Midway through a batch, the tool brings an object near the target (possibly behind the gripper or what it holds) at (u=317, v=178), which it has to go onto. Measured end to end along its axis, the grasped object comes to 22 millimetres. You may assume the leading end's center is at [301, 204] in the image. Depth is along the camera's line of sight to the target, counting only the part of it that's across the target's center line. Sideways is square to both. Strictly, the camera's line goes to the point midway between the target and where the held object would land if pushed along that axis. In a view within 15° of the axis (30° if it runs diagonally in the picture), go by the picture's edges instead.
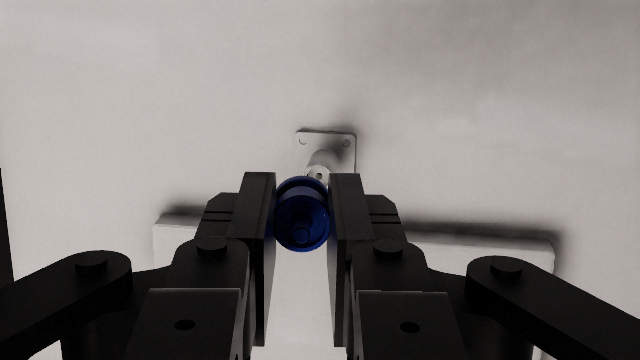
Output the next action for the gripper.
Swing the object's back end 6° left and 5° to the far side, pivoting on its leading end. Move the object 1 mm right and 2 mm to the far side. Then push it straight on.
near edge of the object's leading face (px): [312, 176]
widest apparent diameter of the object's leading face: 61 px
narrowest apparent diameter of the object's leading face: 58 px
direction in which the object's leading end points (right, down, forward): [-0.02, -0.27, 0.96]
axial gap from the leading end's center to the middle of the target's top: 25 mm
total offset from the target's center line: 2 mm
